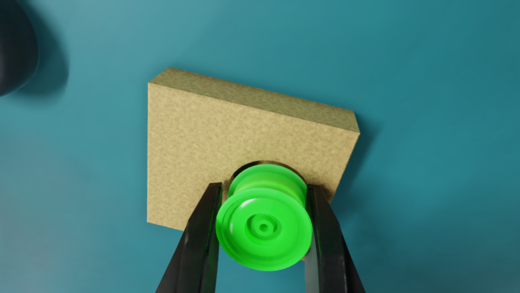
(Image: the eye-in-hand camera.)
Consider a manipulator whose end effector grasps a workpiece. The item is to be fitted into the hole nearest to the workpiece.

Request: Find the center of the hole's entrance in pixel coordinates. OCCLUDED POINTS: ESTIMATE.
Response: x=268, y=195
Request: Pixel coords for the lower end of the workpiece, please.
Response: x=268, y=201
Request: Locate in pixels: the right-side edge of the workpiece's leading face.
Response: x=310, y=209
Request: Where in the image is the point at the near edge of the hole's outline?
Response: x=274, y=160
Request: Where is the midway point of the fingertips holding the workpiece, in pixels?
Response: x=267, y=184
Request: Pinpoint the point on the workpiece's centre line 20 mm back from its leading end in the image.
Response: x=263, y=231
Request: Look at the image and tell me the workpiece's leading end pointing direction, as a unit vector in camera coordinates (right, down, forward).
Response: [0.13, -0.35, 0.93]
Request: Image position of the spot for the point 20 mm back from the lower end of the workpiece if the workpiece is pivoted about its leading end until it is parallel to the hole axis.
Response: x=262, y=239
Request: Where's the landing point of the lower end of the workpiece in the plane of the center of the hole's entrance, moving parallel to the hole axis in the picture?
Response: x=269, y=196
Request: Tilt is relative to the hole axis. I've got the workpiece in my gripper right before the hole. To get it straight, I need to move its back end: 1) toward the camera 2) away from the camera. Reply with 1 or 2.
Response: 2
